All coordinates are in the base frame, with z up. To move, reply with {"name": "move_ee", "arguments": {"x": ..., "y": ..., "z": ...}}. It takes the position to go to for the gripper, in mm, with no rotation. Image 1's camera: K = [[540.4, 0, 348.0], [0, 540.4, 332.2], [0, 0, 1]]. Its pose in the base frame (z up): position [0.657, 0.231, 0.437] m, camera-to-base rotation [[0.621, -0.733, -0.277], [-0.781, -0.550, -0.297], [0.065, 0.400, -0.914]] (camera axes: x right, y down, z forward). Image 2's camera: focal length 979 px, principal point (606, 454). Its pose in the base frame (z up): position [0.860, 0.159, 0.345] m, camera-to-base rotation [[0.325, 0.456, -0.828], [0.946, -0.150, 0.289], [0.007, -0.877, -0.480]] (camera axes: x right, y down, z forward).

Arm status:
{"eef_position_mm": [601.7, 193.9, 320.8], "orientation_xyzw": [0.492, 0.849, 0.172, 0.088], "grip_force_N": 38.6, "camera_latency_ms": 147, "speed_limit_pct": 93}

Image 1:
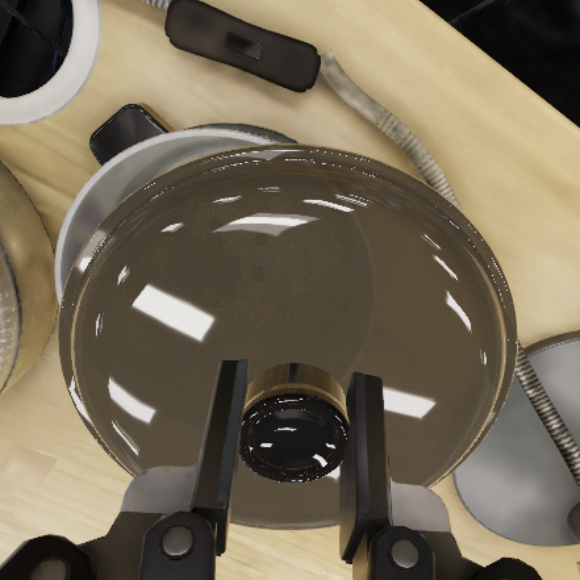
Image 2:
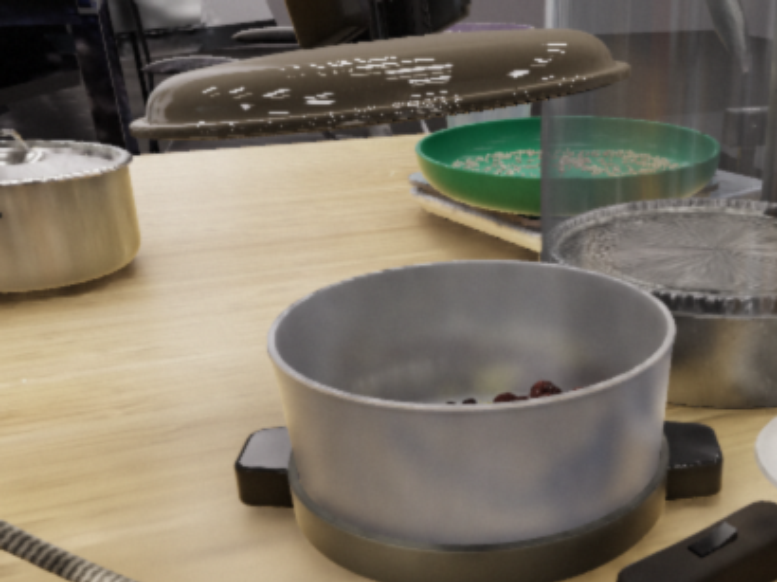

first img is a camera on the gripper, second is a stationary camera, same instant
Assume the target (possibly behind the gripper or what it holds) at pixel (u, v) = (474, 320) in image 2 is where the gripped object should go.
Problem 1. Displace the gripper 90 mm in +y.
{"name": "move_ee", "arguments": {"x": 601.7, "y": 283.9, "z": 320.8}}
